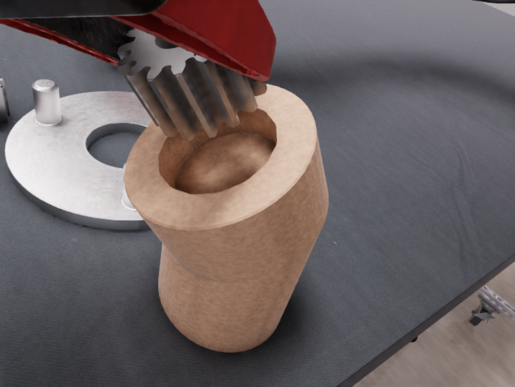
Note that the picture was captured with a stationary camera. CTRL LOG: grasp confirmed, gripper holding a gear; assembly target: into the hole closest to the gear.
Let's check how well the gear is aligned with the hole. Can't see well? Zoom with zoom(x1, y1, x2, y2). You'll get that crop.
zoom(80, 0, 360, 280)
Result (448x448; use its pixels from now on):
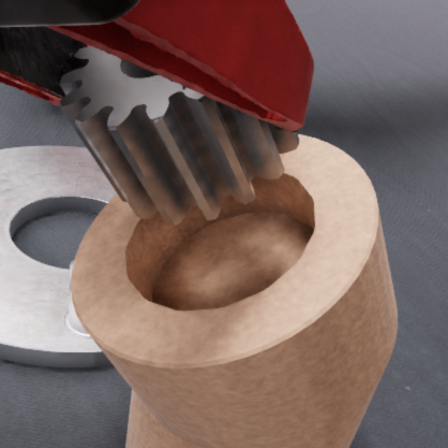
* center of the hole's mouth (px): [218, 232]
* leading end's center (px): [207, 153]
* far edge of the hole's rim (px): [195, 177]
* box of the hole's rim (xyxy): [126, 166, 314, 310]
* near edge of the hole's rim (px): [246, 299]
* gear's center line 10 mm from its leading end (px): [190, 117]
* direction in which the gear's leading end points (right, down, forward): [0.28, 0.57, 0.77]
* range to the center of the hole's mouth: 14.8 cm
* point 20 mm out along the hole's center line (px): [186, 161]
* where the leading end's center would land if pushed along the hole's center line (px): [224, 193]
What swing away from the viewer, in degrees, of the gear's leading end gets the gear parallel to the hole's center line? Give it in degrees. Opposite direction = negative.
-2
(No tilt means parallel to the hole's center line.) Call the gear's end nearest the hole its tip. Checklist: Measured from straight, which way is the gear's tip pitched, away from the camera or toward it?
The tip is pitched 2° away from the camera.
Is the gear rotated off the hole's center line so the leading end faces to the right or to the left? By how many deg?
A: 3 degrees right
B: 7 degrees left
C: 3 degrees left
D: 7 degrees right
A
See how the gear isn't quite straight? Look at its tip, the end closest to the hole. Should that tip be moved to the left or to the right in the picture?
Left
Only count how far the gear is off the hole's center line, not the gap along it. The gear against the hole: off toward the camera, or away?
away
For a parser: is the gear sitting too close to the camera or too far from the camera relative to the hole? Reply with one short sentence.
It is too far from the camera.
